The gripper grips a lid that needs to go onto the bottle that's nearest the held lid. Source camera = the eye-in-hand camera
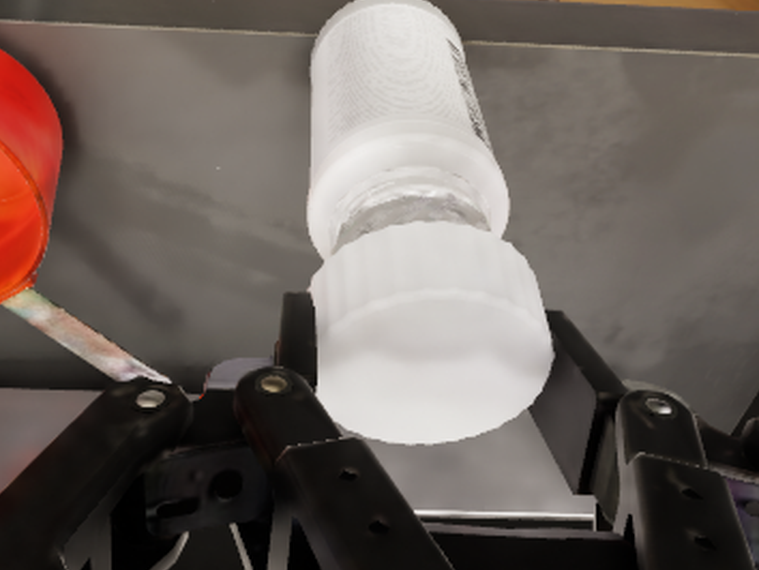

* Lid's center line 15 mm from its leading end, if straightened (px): (427,360)
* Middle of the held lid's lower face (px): (419,307)
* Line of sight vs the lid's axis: 48.4°
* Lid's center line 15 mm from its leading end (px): (427,361)
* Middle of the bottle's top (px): (413,256)
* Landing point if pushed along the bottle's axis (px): (410,241)
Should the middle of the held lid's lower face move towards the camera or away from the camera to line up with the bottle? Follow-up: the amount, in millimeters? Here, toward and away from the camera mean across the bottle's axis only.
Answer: Away, 5.1 mm
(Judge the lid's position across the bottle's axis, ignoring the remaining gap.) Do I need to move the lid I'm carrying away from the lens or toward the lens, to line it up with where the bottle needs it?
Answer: I need to move it away from the lens.
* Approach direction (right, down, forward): [-0.02, -0.64, 0.77]
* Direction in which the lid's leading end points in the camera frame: [-0.02, -0.66, 0.75]
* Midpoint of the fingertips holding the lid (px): (417,334)
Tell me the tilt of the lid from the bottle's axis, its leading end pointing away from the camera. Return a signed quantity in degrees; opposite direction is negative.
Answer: -1.5
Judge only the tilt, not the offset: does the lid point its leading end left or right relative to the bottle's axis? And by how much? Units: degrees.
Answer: Left, 0.2°
